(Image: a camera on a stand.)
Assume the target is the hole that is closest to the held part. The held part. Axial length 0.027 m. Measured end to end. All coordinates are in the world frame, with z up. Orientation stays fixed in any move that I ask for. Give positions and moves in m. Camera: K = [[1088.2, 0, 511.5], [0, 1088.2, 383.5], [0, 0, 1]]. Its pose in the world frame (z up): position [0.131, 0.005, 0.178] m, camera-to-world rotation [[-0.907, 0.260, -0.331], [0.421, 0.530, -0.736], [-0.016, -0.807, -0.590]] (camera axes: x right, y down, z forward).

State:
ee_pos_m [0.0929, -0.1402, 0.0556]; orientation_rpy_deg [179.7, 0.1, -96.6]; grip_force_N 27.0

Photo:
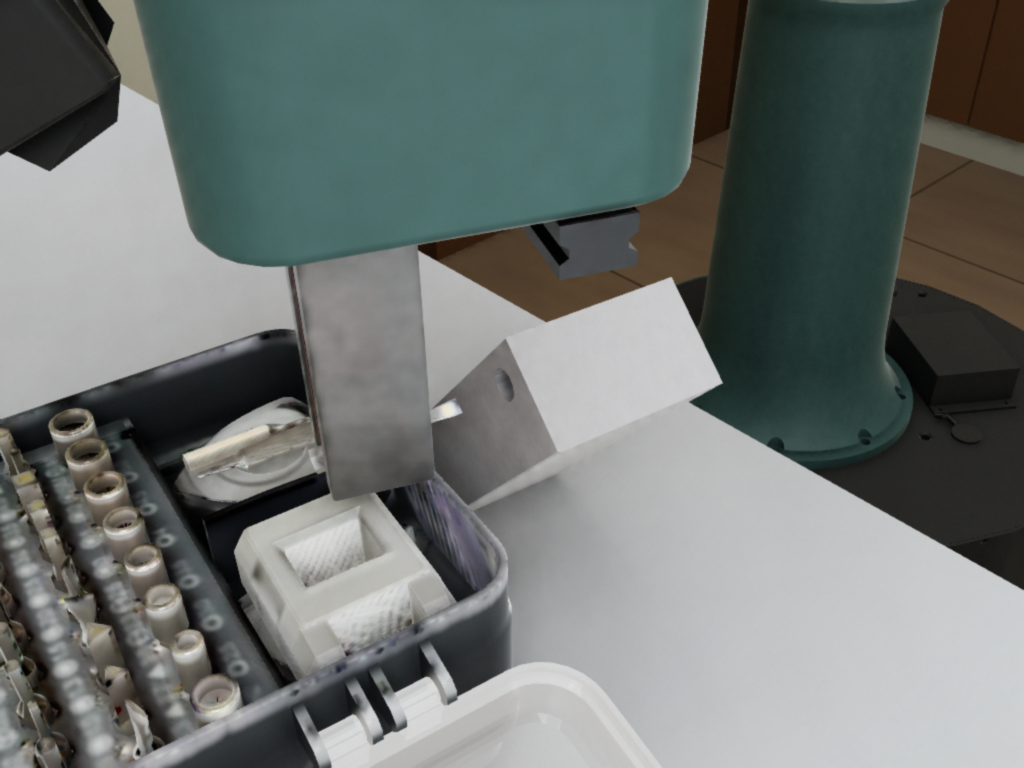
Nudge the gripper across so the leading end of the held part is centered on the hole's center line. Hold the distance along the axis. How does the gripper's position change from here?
[-0.0002, 0.0017, 0.0022]

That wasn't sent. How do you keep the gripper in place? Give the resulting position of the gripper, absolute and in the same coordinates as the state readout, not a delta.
[0.0929, -0.1402, 0.0556]
